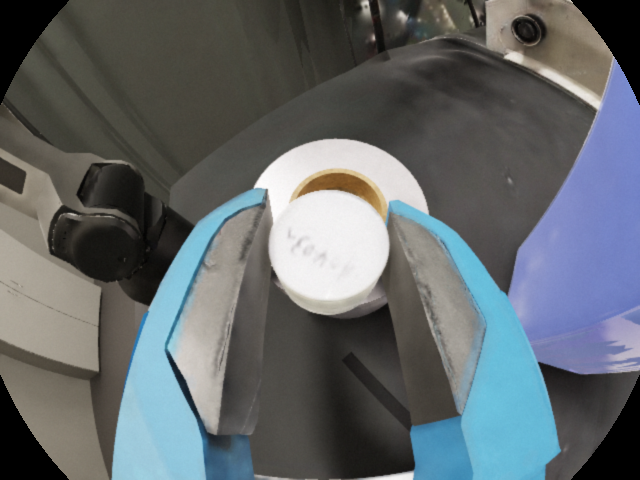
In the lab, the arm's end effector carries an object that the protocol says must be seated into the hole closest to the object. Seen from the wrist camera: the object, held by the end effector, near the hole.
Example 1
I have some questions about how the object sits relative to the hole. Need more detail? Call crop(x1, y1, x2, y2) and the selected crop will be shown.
crop(170, 110, 510, 450)
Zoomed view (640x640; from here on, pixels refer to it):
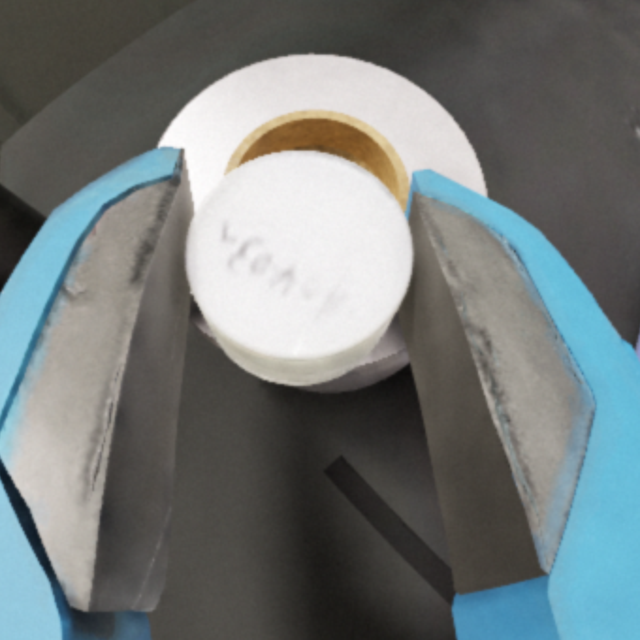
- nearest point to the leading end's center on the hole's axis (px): [316, 176]
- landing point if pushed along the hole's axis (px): [298, 295]
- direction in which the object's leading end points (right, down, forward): [0.03, 0.42, 0.91]
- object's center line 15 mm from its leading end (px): [298, 262]
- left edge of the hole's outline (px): [231, 186]
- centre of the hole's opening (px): [316, 187]
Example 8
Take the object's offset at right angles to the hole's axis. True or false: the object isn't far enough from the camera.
True
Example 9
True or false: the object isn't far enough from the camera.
True
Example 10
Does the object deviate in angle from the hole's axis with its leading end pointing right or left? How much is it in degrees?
1° left
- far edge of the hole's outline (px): [316, 117]
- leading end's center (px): [298, 289]
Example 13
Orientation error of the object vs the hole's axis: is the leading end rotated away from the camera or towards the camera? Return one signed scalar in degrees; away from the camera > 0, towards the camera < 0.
-6
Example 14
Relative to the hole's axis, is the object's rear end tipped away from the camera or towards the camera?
away
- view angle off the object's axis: 19°
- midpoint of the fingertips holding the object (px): [299, 202]
